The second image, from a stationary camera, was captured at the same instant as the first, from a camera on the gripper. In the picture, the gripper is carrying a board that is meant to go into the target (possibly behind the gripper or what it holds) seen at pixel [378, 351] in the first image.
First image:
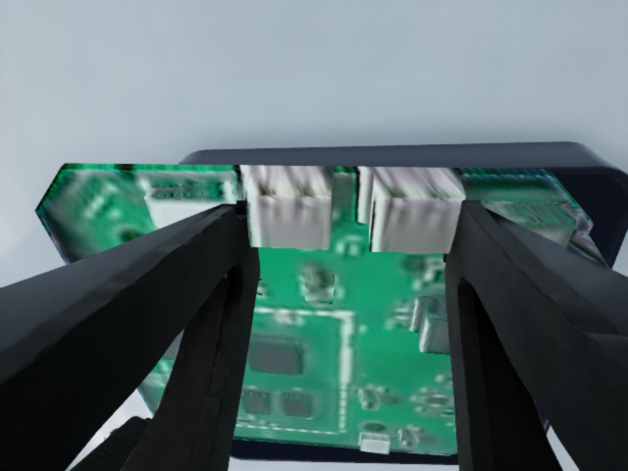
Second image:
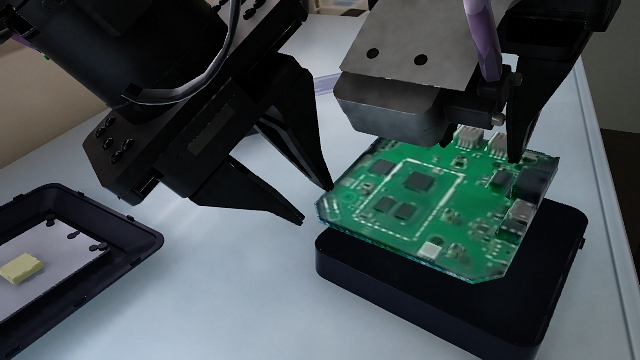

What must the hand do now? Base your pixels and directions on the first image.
Swing the board's tail end 3° to the right and 9° nearer to the camera, pivoting on its leading end. Move the board 18.6 mm to the right and 13.7 mm further from the camera. Then slide it straight in.
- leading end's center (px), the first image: (308, 346)
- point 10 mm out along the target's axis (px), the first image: (381, 380)
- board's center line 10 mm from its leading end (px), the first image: (303, 382)
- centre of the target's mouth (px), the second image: (455, 228)
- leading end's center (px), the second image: (434, 187)
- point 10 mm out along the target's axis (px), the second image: (458, 213)
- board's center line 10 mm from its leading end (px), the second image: (434, 173)
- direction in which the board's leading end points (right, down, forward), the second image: [0.14, 0.77, 0.62]
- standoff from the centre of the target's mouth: 11.1 mm
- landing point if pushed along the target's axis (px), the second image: (432, 204)
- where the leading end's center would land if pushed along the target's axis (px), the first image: (310, 316)
